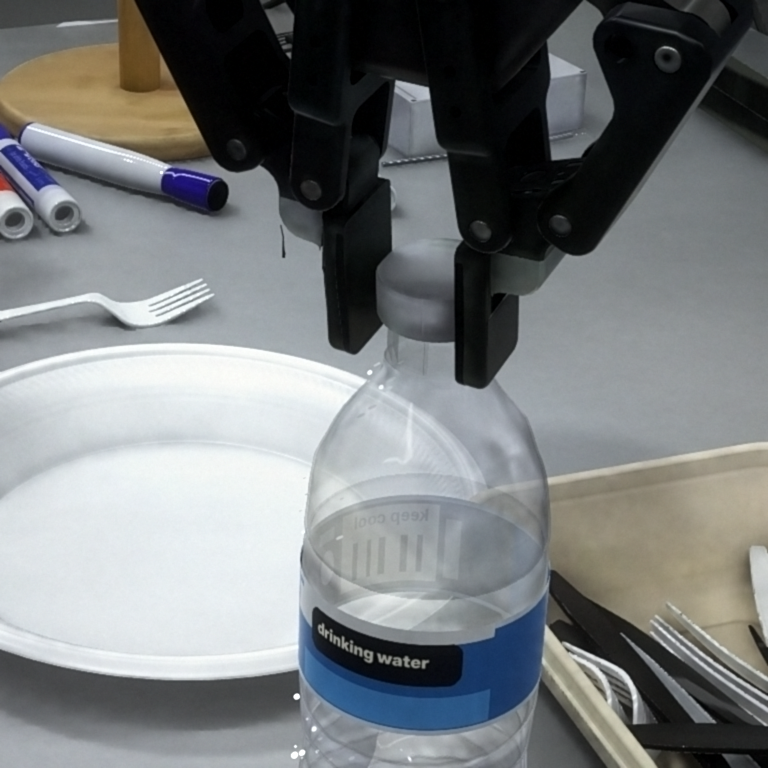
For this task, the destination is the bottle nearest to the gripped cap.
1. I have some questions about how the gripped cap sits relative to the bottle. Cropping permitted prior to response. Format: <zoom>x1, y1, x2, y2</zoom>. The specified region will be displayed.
<zoom>340, 200, 550, 410</zoom>
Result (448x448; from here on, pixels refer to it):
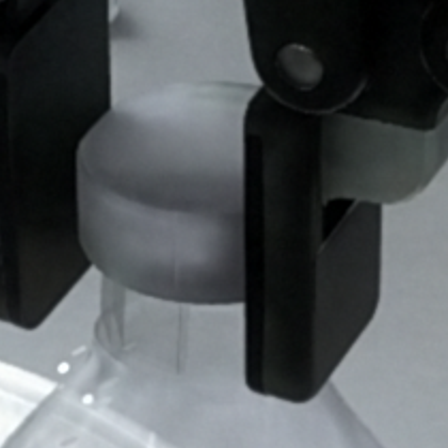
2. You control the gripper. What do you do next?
Swing the gripped cap's tail end 2.9° to the right and 5.4° away from the viewer, pivoting on its bottom. Then slide it straight on.
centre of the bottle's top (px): (211, 261)
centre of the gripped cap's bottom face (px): (213, 238)
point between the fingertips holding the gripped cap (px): (178, 316)
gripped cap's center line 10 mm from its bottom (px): (213, 159)
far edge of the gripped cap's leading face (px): (216, 170)
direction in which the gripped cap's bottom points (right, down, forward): [0.02, 0.84, 0.55]
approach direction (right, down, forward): [-0.04, 0.88, 0.47]
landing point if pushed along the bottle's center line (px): (211, 262)
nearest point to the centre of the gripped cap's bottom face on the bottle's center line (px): (212, 236)
